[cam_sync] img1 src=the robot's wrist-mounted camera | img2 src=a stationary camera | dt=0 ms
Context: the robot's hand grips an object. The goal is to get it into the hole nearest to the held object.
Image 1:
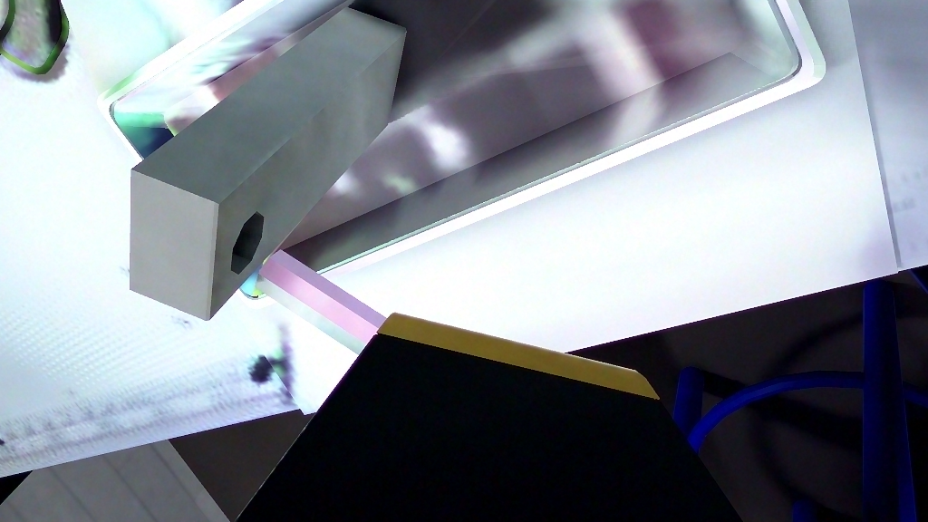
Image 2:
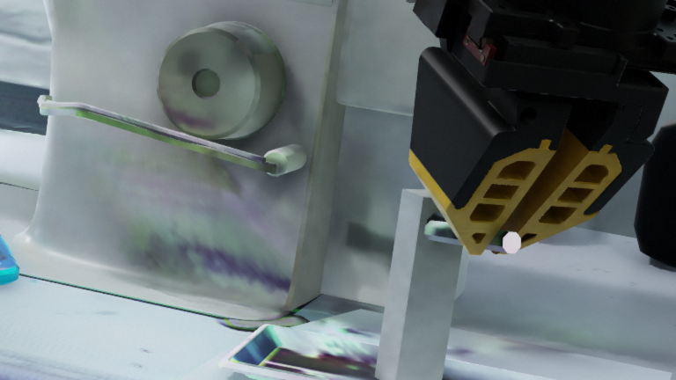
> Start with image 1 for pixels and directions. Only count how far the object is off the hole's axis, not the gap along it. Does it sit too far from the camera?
Yes.
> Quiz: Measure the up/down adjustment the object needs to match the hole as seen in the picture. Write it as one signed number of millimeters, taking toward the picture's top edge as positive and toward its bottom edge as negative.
+2.7 mm
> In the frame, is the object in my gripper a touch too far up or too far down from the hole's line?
down
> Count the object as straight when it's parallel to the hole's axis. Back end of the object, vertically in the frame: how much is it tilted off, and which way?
11°, down
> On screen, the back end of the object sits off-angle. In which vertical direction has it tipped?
Down
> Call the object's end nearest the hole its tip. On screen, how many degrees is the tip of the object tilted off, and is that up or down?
11°, up
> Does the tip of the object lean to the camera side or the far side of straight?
It leans to the far side, by 3°.
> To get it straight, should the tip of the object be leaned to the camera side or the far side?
Lean it 3° to the camera side.
